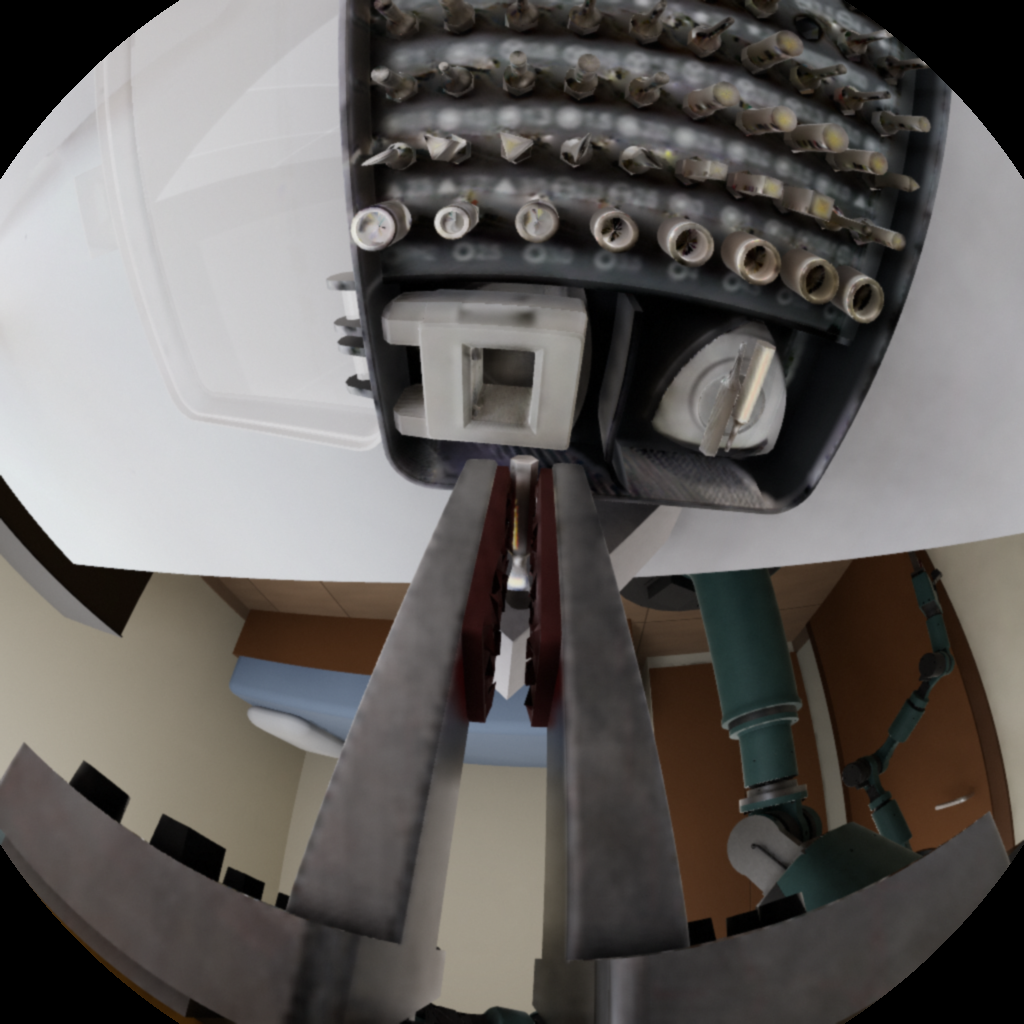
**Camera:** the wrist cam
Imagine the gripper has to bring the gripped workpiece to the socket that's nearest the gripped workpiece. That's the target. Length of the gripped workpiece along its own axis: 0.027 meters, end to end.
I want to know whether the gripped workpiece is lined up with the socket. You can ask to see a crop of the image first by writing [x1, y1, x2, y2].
[380, 430, 610, 660]
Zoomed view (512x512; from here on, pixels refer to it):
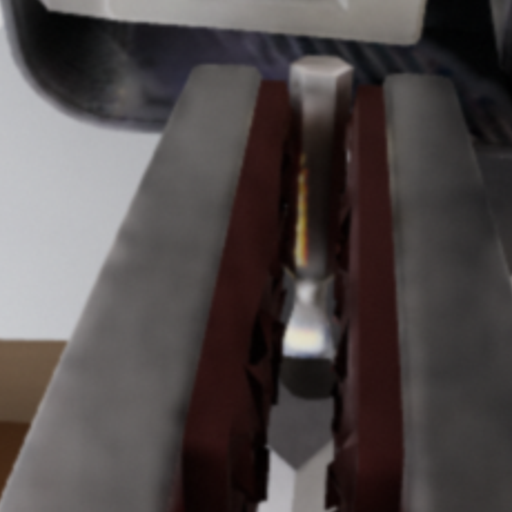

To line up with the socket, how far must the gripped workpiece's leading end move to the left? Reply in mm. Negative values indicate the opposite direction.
-0.6

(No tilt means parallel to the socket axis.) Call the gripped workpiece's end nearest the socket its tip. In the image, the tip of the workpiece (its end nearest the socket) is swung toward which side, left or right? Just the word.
right

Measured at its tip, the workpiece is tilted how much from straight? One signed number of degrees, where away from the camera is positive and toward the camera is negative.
-18°
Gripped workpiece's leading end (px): (307, 355)
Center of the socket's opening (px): (312, 370)
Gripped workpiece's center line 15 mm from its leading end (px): (315, 208)
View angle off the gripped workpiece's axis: 51 degrees
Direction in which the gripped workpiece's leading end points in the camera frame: [-0.03, 0.88, 0.48]
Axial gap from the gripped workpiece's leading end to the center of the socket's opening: 3.1 mm
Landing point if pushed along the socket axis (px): (305, 373)
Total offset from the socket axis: 0.7 mm
